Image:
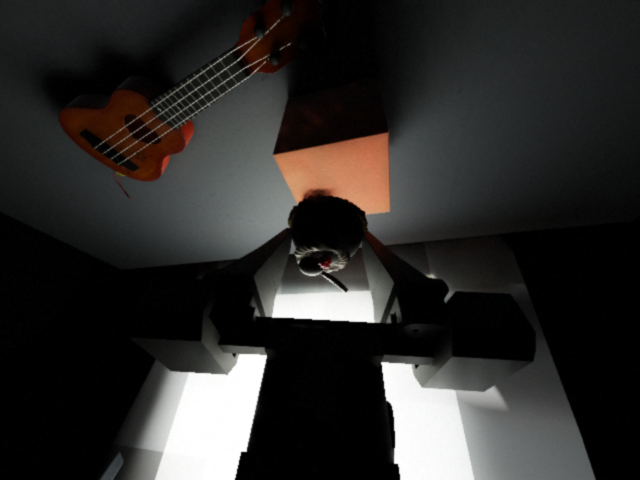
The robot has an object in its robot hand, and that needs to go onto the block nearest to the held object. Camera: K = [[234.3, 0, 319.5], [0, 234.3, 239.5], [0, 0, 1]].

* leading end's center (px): (328, 222)
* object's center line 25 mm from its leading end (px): (326, 248)
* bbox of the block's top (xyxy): [271, 131, 390, 222]
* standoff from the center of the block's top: 59 mm
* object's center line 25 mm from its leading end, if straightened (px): (326, 248)
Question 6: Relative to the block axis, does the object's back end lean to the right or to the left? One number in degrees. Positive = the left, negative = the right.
0.9
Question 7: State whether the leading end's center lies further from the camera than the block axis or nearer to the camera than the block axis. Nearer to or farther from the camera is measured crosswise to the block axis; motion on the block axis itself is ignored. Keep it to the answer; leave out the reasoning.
nearer
